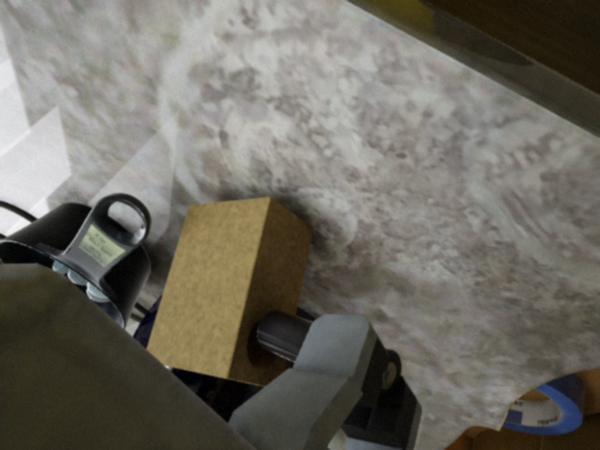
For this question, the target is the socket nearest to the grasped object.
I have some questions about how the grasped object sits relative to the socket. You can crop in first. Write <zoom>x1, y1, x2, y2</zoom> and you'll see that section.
<zoom>210, 260, 350, 400</zoom>
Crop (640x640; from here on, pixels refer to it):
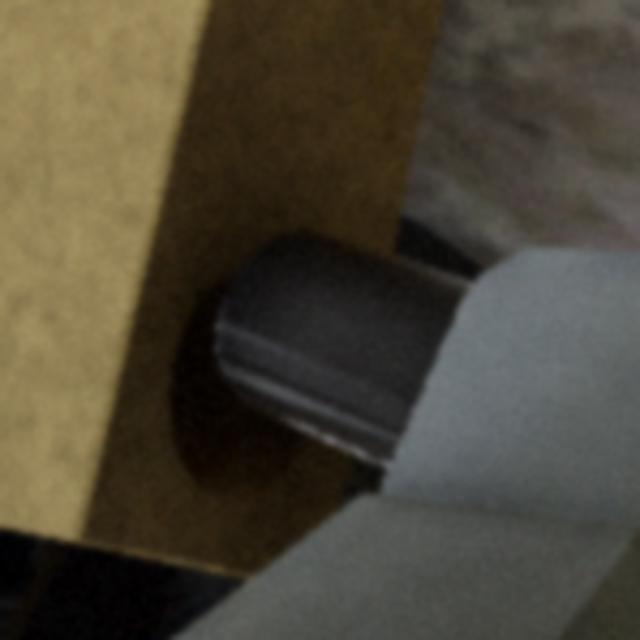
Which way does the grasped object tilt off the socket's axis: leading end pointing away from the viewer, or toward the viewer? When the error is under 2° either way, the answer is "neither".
away
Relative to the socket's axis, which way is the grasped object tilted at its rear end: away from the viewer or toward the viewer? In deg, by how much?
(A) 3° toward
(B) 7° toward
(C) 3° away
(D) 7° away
B
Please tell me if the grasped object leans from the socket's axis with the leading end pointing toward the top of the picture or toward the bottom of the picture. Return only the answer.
up
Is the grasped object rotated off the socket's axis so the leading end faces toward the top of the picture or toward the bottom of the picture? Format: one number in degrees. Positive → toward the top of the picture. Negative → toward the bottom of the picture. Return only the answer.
10
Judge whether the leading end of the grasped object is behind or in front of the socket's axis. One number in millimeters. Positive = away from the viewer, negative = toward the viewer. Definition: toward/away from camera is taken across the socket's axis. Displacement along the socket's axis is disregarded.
0
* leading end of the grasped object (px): [282, 316]
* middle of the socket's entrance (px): [248, 382]
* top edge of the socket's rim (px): [264, 266]
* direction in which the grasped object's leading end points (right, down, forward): [-0.69, -0.10, 0.72]
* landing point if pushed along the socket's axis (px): [262, 313]
